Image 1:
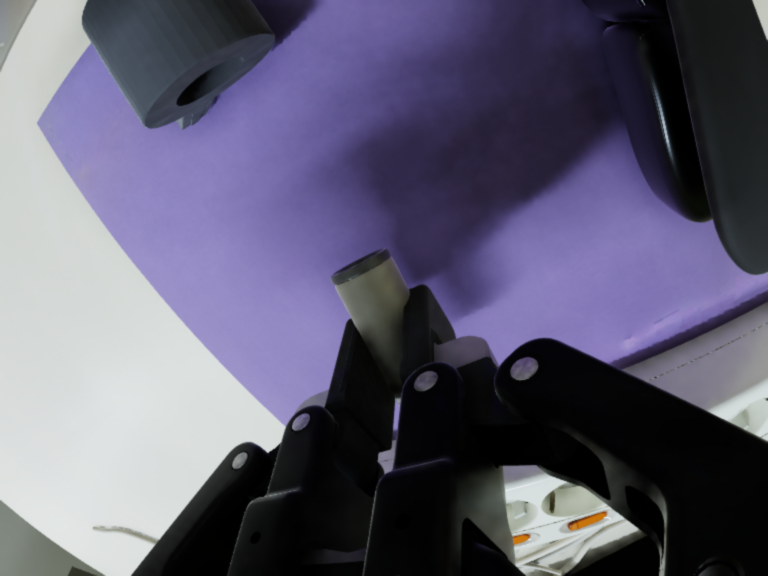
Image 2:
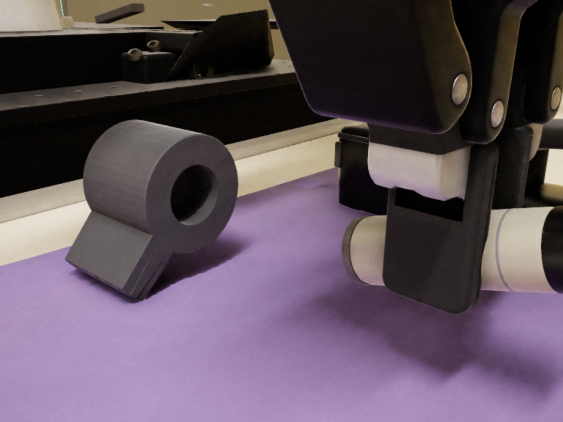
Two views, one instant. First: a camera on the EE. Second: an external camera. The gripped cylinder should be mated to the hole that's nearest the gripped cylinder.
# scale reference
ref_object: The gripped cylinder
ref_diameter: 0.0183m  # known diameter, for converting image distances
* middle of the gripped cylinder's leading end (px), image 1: x=358, y=261
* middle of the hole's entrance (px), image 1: x=209, y=81
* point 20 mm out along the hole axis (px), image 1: x=252, y=143
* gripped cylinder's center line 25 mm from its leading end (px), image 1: x=398, y=339
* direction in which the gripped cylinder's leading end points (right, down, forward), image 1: [-0.45, -0.88, -0.15]
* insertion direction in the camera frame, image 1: [-0.51, -0.76, -0.41]
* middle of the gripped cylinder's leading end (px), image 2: x=362, y=250
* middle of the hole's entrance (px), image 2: x=195, y=195
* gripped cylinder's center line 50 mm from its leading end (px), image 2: x=553, y=249
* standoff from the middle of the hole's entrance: 0.0623 m
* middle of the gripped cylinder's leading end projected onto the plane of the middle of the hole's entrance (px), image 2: x=206, y=200
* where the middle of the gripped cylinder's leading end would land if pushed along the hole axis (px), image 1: x=227, y=70
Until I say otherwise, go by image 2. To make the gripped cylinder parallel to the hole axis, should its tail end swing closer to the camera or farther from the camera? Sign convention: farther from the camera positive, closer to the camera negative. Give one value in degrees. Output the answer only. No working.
8
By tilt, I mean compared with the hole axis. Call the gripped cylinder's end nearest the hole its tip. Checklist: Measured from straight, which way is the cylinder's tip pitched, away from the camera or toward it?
The tip is pitched 8° away from the camera.
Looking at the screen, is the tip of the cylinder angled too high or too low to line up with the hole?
Too low
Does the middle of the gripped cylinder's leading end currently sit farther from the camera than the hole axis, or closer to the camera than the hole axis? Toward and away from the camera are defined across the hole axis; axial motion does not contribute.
farther
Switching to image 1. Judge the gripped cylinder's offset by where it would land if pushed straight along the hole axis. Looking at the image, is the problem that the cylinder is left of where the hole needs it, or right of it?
It's right of it.
